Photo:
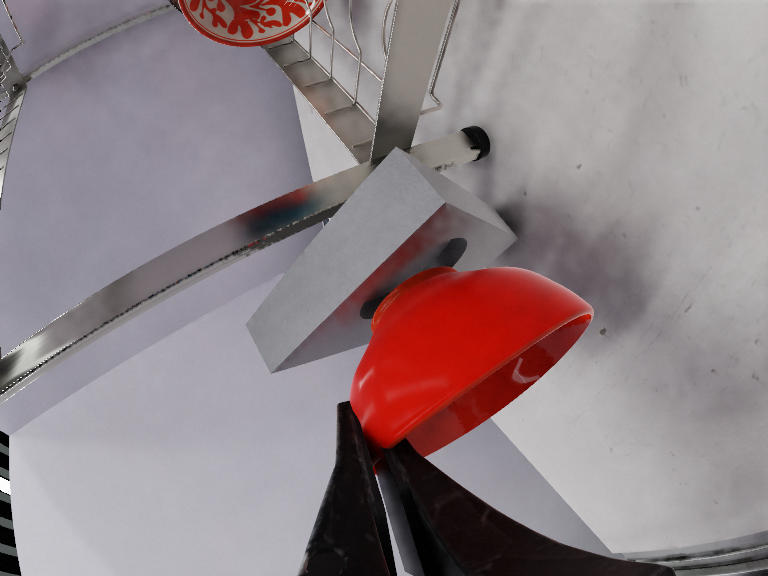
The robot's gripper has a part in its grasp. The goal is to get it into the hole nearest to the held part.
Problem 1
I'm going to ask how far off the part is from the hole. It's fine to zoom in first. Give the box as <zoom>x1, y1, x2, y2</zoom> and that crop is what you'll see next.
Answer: <zoom>290, 230, 580, 520</zoom>
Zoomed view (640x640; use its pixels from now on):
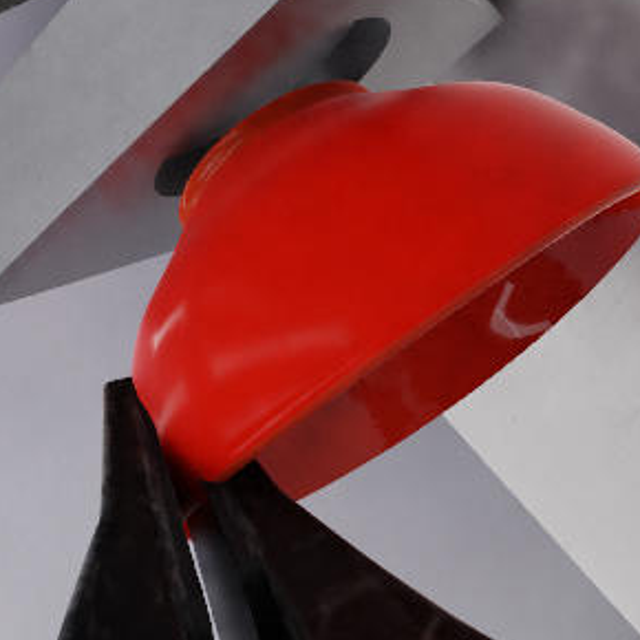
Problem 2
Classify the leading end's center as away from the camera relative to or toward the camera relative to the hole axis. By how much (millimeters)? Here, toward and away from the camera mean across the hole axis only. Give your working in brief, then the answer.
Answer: Leading end at (279, 163), hole at (276, 112)
Gap along the axis ≈ 9.4 mm
Pushed straight in, it lands at (254, 129)
Its miss has a component of 0.7 px away from the camera
Scale that way ≈ 1.16 px/mm
Offset = 0.7 / 1.16 = 0.6 mm
So: away, 0.6 mm
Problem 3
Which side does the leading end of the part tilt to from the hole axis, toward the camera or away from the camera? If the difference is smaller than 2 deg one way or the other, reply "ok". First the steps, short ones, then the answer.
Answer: If it were straight, the part would be seen about 79° from end-on
It's seen about 63° from end-on
Its rear end leans 79 - 63 = 16° toward the camera, so its leading end points away from the camera
So: away
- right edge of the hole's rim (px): (391, 29)
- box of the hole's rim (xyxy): [154, 17, 390, 196]
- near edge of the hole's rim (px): (253, 75)
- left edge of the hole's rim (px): (160, 195)
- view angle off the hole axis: 75 deg
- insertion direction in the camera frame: [-0.54, -0.79, 0.28]
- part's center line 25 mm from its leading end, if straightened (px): (346, 259)
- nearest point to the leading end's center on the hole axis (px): (301, 147)
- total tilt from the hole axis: 16 deg
